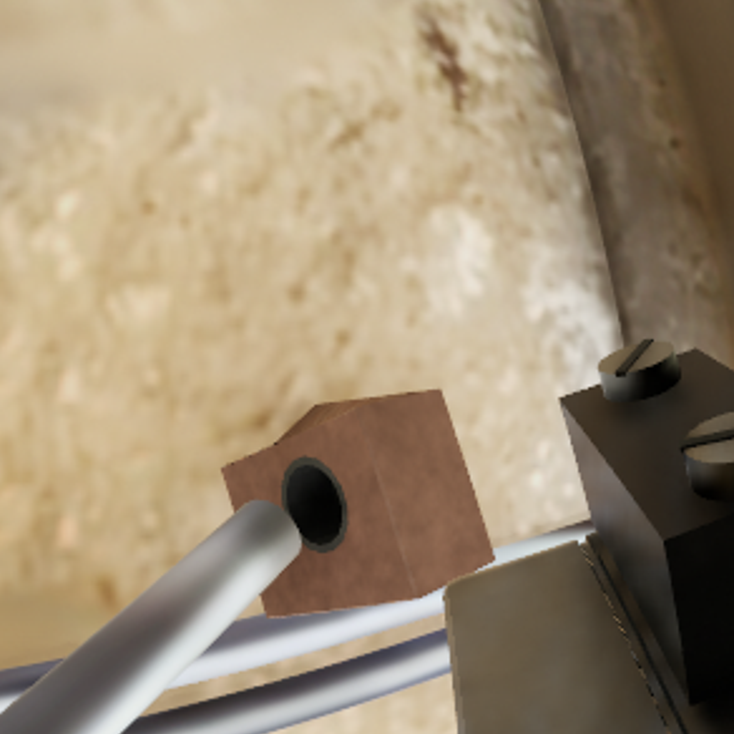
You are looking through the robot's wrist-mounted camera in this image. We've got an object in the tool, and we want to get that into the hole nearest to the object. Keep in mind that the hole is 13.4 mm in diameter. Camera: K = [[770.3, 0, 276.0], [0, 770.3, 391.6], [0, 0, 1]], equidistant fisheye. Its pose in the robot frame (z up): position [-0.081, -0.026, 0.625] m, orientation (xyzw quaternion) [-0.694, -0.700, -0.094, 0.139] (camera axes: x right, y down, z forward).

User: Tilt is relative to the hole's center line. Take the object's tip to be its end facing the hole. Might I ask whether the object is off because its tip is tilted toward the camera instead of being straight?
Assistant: No
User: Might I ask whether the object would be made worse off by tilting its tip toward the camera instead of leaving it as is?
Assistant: No
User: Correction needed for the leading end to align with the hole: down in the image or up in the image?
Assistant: up
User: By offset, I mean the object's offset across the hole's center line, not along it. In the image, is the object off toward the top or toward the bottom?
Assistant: Bottom
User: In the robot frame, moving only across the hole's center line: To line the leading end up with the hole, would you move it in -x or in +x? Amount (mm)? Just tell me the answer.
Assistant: 1.5 mm -x
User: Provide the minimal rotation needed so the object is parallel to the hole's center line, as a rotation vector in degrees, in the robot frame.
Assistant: [14, -3, -16]
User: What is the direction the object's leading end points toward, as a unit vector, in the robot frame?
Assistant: [-0.44, 0.74, -0.51]
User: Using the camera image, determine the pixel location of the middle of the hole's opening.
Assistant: (313, 505)
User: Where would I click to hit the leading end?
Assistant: (269, 531)
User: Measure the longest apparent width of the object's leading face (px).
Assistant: 73
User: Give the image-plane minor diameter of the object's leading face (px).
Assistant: 48
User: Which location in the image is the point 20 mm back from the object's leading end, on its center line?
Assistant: (190, 606)
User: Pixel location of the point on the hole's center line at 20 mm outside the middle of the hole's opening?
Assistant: (212, 536)
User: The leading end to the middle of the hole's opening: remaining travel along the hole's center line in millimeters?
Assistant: 10.6 mm
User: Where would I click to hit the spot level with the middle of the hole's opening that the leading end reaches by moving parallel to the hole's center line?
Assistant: (320, 514)
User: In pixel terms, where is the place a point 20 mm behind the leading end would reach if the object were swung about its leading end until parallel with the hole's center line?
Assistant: (157, 566)
